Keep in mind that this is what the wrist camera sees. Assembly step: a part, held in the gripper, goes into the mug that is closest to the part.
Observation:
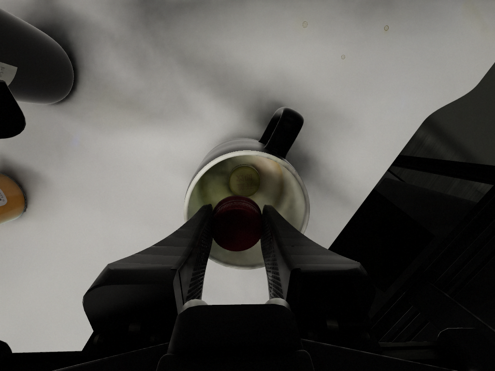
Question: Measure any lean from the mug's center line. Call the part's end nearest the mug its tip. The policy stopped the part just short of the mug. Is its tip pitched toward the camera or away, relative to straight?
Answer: Its tip is pitched toward the camera.
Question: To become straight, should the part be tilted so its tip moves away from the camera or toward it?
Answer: It should be tilted so its tip moves away from the camera.
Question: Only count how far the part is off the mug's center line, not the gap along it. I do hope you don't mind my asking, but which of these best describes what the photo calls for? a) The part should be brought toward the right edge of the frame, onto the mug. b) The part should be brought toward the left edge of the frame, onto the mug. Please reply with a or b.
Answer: a
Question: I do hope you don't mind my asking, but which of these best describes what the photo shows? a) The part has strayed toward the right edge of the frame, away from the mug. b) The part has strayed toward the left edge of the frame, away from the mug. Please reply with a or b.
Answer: b
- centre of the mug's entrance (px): [248, 214]
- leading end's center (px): [236, 218]
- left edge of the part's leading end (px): [211, 220]
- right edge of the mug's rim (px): [306, 209]
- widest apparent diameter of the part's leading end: 50 px
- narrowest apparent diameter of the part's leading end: 45 px
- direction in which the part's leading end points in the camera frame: [-0.06, -0.32, 0.95]
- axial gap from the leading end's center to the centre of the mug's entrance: 5.1 mm
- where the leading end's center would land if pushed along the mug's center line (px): [236, 215]
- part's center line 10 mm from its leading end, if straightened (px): [237, 225]
